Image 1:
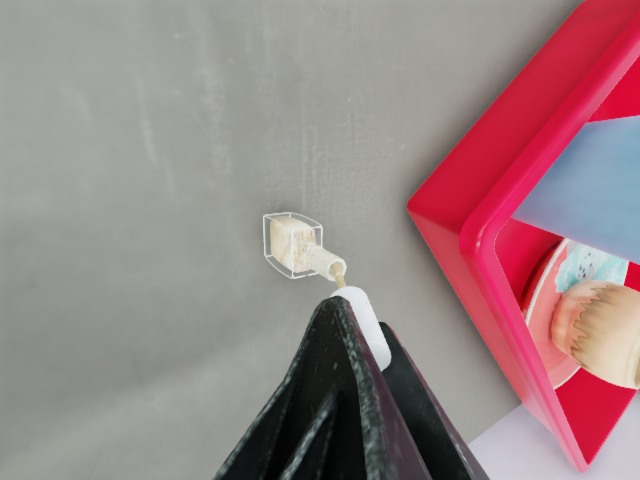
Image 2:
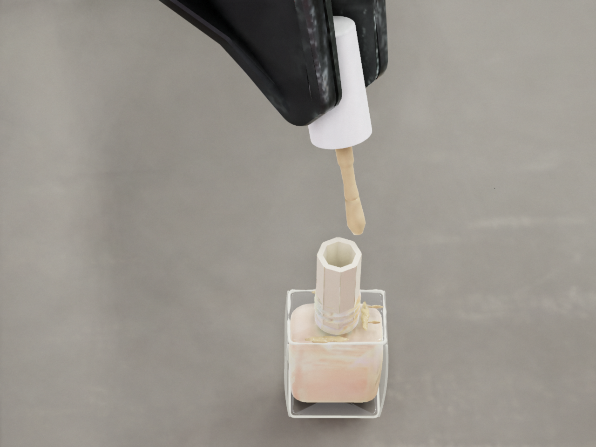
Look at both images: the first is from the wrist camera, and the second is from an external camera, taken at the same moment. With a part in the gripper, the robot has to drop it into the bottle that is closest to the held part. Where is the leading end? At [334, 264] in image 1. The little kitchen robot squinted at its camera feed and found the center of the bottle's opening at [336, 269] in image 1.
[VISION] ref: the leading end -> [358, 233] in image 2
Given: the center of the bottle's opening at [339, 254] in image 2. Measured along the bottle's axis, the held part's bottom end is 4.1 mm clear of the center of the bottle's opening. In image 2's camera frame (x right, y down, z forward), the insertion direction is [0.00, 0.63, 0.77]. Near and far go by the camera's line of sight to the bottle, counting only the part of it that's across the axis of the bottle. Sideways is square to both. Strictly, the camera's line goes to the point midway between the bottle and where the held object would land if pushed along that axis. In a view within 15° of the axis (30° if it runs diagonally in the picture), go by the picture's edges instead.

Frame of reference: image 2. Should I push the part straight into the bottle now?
No. Swing the part's rear end 11° to the right and 22° toward the viewer, pivoting on its leading end. Move the part 4.4 mm to the left and 3.8 mm toward the viewer. Then guide it straight in.
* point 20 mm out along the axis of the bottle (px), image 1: [363, 286]
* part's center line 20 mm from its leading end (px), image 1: [343, 291]
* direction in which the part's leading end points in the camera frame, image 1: [-0.13, -0.46, 0.88]
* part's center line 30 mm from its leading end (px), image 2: [339, 124]
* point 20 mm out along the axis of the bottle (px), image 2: [341, 202]
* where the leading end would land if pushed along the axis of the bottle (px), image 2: [357, 243]
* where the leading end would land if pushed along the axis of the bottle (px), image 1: [329, 261]
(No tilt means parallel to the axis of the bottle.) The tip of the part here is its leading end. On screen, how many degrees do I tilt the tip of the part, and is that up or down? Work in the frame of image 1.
21°, down
